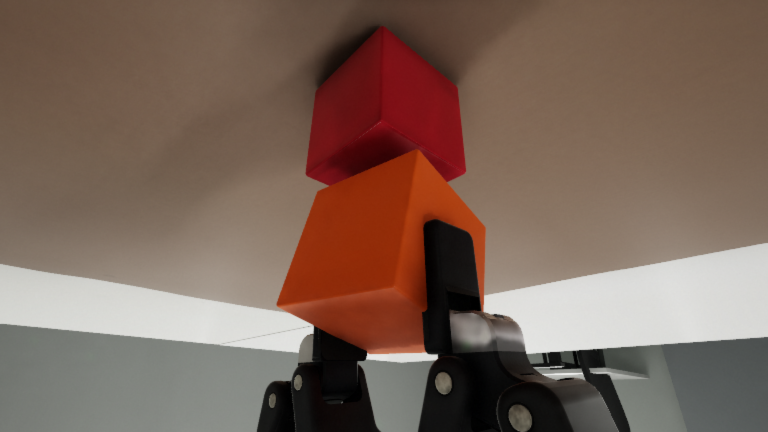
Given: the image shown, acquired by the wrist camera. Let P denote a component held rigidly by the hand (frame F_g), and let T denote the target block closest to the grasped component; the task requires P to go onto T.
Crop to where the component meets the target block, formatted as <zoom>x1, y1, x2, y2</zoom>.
<zoom>250, 50, 620, 420</zoom>
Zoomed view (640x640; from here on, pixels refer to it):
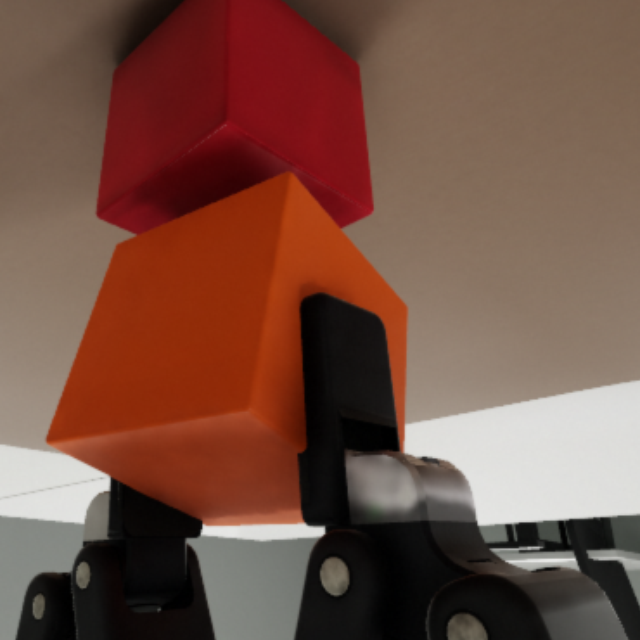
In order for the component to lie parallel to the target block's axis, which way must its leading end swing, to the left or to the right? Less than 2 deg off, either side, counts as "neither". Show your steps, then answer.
Leading end at [262, 274]
30 mm back along its center line: [240, 390]
If it were straight, that would be at [263, 401]
The difference has a component of 23.7 px to the left
At about 4.82 px/mm, that's 23.7 / 4.82 = 4.9 mm
Its tail end leans asin(4.9 / 30) = 9° that way, so its leading end points to the right
Final answer: Left
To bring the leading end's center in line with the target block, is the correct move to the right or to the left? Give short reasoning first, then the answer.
Leading end at [262, 274], target block at [233, 216]
Gap along the axis ≈ 15.0 mm
Pushed straight on, it lands at [261, 219]
Its miss has a component of 27.8 px to the right
Scale that way ≈ 4.15 px/mm
Offset = 27.8 / 4.15 = 6.7 mm
Final answer: Left
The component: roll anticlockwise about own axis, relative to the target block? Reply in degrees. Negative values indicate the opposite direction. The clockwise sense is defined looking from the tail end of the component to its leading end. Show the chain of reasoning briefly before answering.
Across its leading end, its midline runs from [184, 299] to [356, 244]
Matched to the target block, that would run from [194, 306] to [346, 234]
So it's rolled about 8° clockwise
Final answer: -8
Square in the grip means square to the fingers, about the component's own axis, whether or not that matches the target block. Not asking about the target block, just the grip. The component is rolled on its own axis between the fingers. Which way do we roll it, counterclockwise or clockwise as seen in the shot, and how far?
Counterclockwise, 6°
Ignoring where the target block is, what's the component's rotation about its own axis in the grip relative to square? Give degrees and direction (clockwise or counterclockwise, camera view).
6° clockwise
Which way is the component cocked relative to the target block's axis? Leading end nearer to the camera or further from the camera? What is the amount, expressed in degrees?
9 deg further
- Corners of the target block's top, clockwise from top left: [92, 219], [225, 120], [378, 214], [238, 281]
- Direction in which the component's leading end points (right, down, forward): [0.18, -0.80, 0.57]
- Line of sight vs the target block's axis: 58 deg
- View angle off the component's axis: 54 deg
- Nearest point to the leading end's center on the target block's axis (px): [233, 272]
